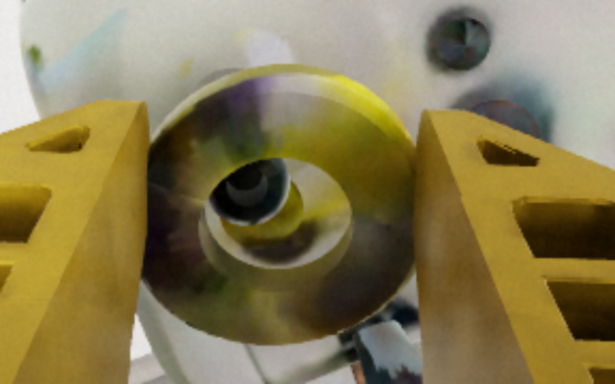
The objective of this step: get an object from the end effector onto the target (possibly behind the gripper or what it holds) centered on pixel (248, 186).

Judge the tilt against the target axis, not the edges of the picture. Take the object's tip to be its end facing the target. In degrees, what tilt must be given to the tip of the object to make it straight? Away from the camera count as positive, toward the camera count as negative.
+7°

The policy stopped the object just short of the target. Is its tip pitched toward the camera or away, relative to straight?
Its tip is pitched toward the camera.

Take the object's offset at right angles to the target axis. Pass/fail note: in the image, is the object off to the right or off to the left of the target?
Off to the right

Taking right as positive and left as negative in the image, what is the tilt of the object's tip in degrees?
9°
